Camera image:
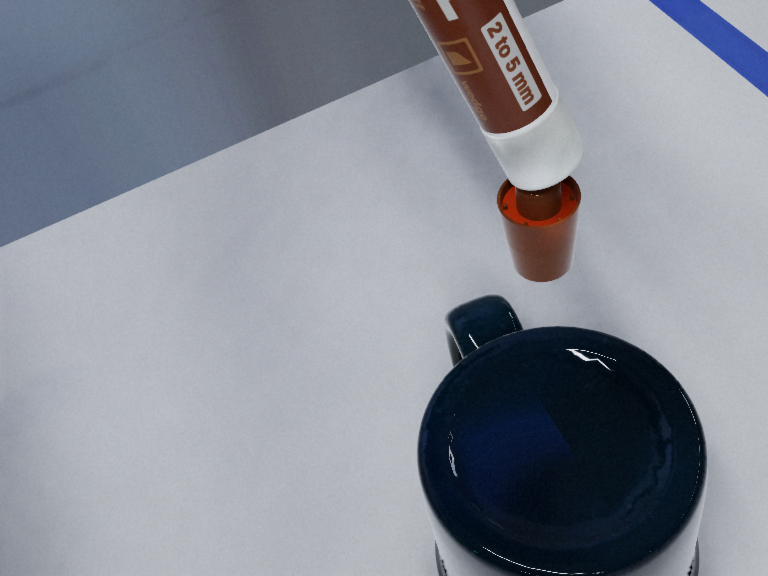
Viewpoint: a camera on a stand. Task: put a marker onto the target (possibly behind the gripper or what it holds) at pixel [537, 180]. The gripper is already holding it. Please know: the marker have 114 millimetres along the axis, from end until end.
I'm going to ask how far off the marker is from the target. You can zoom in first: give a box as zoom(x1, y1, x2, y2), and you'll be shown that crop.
zoom(430, 40, 660, 270)
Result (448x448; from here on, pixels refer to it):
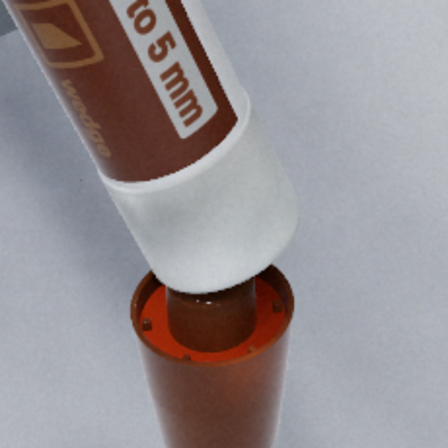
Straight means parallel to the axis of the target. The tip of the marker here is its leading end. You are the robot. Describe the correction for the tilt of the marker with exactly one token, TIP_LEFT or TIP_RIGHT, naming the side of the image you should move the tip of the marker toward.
TIP_LEFT
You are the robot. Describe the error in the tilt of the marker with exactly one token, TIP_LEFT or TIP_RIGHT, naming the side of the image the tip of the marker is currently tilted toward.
TIP_RIGHT
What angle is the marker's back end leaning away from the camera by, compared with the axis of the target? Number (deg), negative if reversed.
5
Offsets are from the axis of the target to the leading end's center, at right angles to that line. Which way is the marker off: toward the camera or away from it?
Away from the camera, 1.5 mm.
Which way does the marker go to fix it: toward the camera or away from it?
Toward the camera, 1.5 mm.
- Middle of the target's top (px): (209, 272)
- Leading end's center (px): (225, 237)
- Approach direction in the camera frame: [0.18, 0.61, 0.77]
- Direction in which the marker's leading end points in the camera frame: [0.48, 0.62, 0.62]
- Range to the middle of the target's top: 20.3 cm
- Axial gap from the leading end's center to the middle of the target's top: 3.9 mm
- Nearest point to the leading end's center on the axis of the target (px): (207, 248)
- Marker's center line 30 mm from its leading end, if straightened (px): (214, 21)
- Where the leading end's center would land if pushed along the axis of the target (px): (227, 261)
